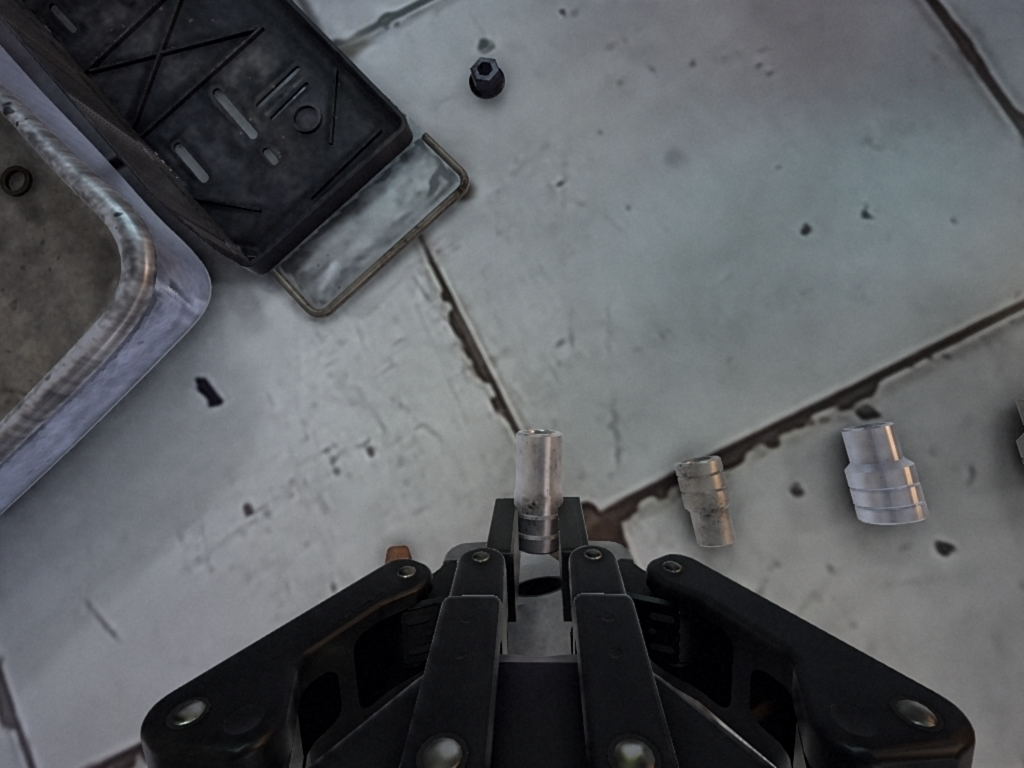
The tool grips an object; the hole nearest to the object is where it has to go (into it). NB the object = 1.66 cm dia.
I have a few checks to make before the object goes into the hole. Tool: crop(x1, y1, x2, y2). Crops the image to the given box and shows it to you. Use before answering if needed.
crop(420, 410, 680, 670)
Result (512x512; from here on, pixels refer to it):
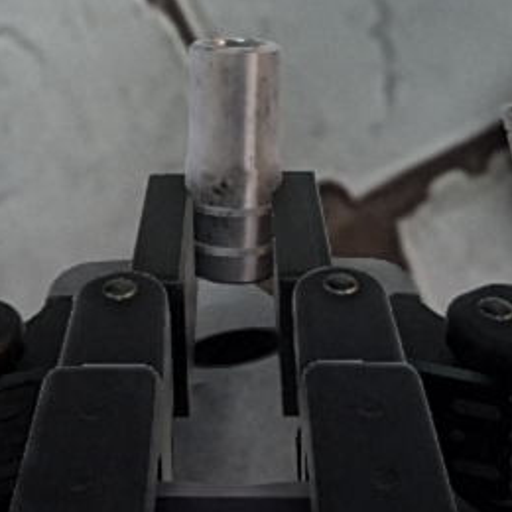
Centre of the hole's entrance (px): x=234, y=346
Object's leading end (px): x=232, y=268
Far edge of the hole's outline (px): x=232, y=331
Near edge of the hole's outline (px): x=236, y=363
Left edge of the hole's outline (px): x=185, y=355
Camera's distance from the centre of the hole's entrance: 17.6 cm
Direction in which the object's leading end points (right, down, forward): [-0.01, 1.00, 0.02]
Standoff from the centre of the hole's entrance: 13.4 mm
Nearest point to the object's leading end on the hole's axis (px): x=221, y=268
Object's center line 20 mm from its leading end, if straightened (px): x=212, y=152
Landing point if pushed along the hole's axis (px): x=245, y=347
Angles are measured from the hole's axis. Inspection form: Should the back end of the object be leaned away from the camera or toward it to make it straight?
The back end should be leaned 7.9° away from the camera.
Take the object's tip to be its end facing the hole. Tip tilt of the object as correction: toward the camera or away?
As correction, the tip should be tilted 7.9° toward the camera.
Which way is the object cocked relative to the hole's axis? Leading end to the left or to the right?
Left
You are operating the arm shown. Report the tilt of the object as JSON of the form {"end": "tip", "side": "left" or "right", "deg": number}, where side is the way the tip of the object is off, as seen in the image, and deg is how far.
{"end": "tip", "side": "left", "deg": 10.2}
